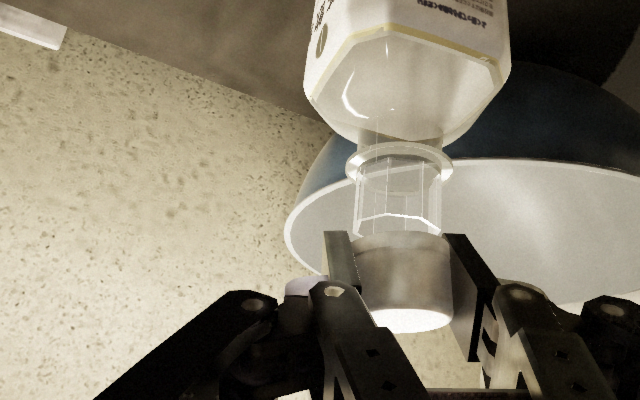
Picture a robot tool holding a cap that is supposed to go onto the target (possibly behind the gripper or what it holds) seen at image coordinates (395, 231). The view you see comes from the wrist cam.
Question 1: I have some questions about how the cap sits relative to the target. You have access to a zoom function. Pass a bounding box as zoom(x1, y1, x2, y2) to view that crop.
zoom(320, 190, 510, 380)
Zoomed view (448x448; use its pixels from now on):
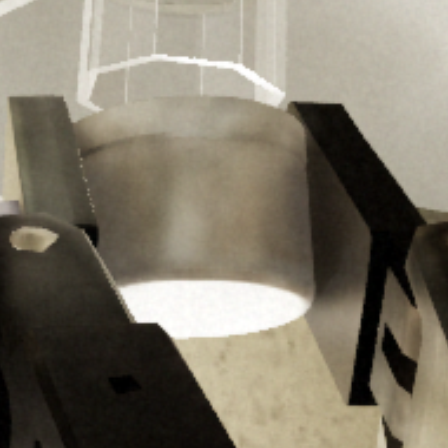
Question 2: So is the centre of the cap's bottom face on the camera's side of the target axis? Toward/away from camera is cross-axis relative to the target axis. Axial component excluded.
no
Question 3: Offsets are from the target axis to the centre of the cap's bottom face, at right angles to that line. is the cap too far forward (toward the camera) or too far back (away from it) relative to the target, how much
too far back, 4.7 mm
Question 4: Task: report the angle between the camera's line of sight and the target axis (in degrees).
68 degrees
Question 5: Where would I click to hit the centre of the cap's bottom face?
(178, 143)
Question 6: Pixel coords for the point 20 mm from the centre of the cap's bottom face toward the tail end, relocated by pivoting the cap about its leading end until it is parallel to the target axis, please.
(171, 298)
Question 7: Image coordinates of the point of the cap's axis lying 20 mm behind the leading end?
(188, 298)
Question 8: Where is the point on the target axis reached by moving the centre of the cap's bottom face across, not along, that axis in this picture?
(176, 130)
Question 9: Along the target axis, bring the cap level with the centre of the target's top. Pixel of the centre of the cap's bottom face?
(180, 112)
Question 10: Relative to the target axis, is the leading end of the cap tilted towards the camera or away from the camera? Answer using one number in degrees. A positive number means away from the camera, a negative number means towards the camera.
1
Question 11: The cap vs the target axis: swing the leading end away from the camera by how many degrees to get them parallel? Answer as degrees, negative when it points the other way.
-1
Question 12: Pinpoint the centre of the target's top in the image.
(177, 98)
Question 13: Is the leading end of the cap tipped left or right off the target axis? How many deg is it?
left, 6 degrees
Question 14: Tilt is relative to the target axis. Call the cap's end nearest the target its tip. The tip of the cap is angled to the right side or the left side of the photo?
It is angled to the left side.
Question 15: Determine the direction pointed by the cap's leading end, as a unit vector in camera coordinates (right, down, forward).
[0.00, -0.89, 0.45]
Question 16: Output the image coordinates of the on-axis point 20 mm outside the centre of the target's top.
(170, 254)
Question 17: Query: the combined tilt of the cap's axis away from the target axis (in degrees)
6 degrees
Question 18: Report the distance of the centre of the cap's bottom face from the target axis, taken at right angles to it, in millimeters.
4.7 mm
